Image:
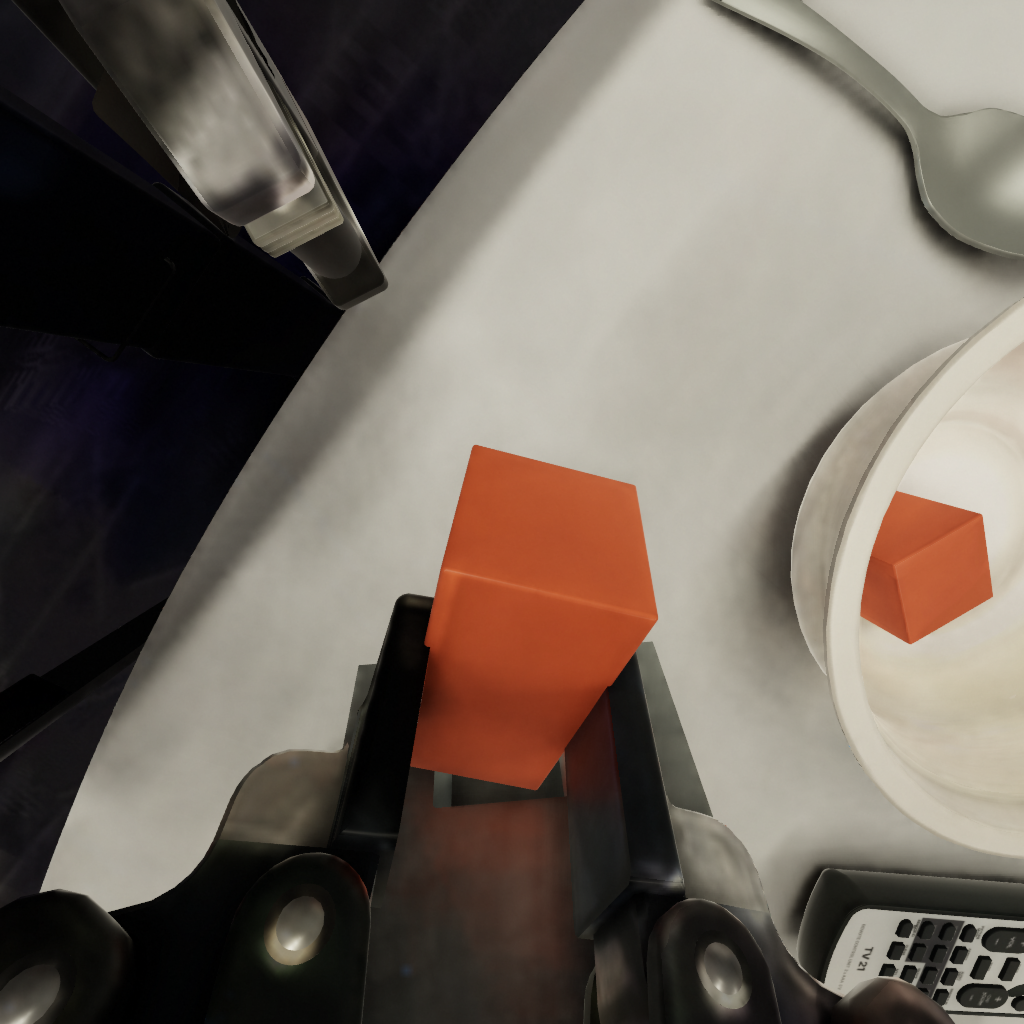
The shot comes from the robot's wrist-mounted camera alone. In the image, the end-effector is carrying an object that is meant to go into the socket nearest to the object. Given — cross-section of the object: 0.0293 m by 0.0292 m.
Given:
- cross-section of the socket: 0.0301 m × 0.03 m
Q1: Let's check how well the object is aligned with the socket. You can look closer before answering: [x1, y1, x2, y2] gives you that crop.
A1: [170, 340, 660, 830]
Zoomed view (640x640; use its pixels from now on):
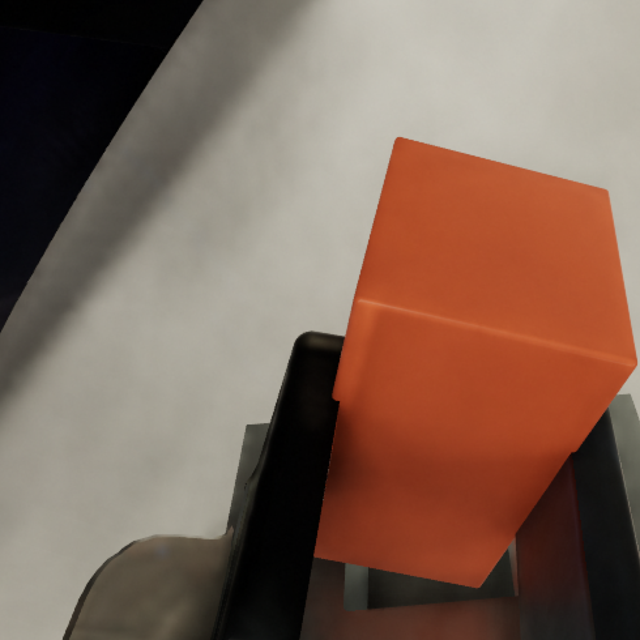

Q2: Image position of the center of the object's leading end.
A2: (402, 484)

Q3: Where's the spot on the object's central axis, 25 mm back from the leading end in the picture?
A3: (435, 402)

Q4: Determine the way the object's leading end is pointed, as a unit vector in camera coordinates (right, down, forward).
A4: [-0.24, 0.73, 0.64]

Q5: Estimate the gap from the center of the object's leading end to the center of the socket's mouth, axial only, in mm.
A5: 7.0

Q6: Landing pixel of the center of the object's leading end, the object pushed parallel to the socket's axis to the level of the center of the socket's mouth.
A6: (405, 505)

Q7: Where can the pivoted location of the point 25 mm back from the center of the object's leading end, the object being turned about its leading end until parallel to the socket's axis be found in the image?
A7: (388, 393)

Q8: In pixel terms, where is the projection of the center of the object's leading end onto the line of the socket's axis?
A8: (430, 490)

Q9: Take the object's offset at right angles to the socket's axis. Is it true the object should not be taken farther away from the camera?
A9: Yes

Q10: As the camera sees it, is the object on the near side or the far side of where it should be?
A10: the far side

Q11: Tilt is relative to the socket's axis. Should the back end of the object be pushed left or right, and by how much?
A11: Left, 15°

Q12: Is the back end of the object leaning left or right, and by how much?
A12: Right, 15°

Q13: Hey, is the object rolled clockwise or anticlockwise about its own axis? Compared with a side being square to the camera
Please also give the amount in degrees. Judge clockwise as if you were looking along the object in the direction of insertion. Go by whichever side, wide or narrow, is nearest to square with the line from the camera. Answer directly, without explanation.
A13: 13° anticlockwise

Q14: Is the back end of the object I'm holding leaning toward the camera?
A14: Yes.

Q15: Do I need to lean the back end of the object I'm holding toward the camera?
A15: No.

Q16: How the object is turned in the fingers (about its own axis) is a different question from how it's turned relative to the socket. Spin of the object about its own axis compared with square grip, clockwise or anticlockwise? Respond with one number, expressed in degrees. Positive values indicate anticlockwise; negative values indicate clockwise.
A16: -3

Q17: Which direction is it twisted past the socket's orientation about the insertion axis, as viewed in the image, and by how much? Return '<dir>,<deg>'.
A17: clockwise,9

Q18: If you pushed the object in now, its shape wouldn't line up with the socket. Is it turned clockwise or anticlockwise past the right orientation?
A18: It's turned clockwise past it.
